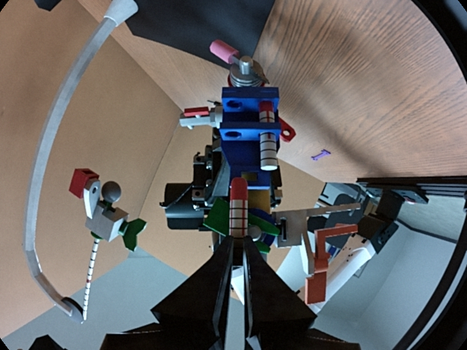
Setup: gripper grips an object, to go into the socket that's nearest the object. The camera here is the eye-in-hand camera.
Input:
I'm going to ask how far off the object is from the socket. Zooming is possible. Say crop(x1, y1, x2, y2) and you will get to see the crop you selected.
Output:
crop(180, 100, 320, 240)
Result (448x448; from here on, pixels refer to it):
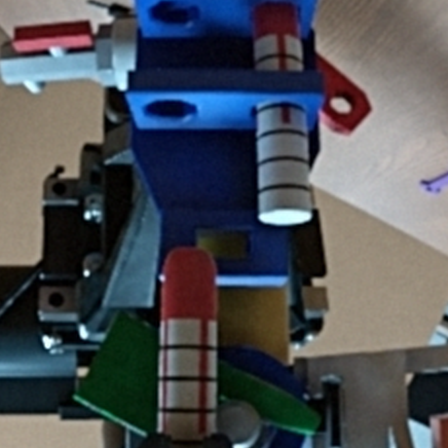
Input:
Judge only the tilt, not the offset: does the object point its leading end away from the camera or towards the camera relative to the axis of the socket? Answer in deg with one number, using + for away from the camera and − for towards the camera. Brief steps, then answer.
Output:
If it were straight, the object would be seen about 81° from end-on
It's seen about 76° from end-on
Its rear end leans 81 - 76 = 5° towards the camera, so its leading end points away from the camera
Answer: 5
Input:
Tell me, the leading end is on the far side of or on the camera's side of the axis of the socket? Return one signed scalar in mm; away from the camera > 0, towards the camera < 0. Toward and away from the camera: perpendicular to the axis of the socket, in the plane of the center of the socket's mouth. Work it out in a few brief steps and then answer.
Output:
Leading end at (190, 251), socket at (171, 110)
Gap along the axis ≈ 27.2 mm
Pushed straight in, it lands at (191, 101)
Its miss has a component of 9.3 px towards the camera
Scale that way ≈ 2.1 px/mm
Offset = 9.3 / 2.1 = 4.4 mm
Answer: -4.4
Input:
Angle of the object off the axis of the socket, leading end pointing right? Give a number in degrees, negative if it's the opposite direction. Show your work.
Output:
Leading end at (190, 251)
30 mm back along its center line: (186, 432)
If it were straight, that would be at (187, 431)
The difference has a component of 0.6 px left
At about 6.14 px/mm, that's 0.6 / 6.14 = 0.1 mm
Its rear end leans asin(0.1 / 30) = 0° that way
Answer: 0
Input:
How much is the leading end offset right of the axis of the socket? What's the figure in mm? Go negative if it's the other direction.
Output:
3.7
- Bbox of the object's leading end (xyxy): [167, 245, 213, 257]
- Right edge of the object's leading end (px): (213, 252)
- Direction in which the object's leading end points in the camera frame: [0.02, -0.97, 0.26]
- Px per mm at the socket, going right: 5.4
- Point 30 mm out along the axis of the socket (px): (168, 271)
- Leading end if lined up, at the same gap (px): (168, 255)
